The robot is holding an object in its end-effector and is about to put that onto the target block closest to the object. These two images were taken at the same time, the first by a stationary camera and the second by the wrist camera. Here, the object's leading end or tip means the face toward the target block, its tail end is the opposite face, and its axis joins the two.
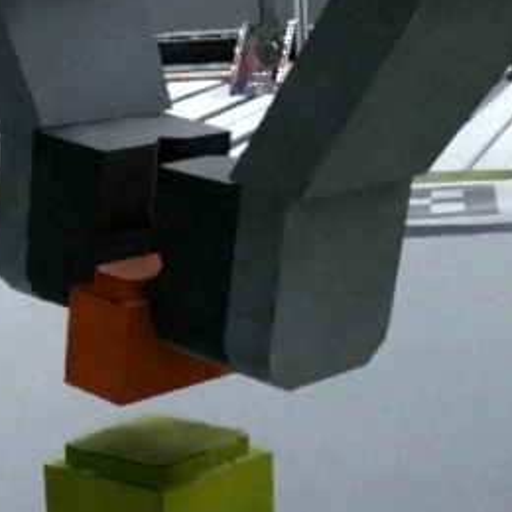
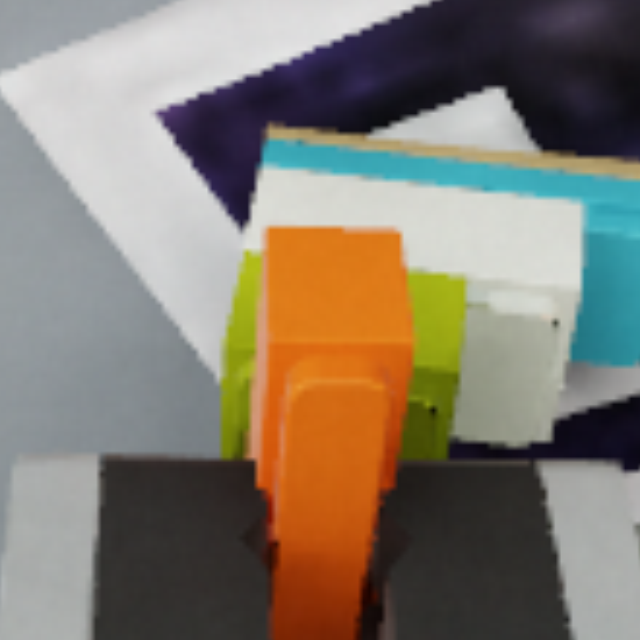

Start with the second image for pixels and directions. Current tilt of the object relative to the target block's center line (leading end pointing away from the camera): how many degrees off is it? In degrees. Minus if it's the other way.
1

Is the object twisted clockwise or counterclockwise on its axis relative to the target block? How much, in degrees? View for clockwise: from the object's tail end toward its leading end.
Clockwise, 1°

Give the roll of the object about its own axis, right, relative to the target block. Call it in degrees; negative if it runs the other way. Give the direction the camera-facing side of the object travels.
1

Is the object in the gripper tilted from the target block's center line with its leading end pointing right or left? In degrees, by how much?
Left, 9°

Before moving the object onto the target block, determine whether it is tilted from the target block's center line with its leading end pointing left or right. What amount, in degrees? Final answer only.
Left, 9°

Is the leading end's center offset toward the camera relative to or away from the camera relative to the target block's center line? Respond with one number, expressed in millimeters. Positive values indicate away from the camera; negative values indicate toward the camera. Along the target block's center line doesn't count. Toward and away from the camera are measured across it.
-8.8

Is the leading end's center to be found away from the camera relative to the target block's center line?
No

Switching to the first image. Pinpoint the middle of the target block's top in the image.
[156, 437]

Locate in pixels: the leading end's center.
[206, 362]

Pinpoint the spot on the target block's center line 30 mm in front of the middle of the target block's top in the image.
[140, 123]

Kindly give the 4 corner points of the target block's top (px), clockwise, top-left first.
[54, 443], [151, 410], [259, 431], [161, 468]

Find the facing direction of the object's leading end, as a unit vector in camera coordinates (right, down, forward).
[-0.04, 0.92, 0.39]

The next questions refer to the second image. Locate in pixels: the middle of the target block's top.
[330, 459]

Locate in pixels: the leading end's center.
[312, 423]

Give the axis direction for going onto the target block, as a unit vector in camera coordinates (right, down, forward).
[0.13, -0.68, 0.72]

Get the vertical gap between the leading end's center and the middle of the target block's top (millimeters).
5.4 mm

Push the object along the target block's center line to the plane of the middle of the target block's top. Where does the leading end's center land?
[322, 363]

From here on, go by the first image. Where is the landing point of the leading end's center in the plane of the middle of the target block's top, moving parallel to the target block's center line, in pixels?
[208, 414]

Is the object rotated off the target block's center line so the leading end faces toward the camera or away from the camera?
Away
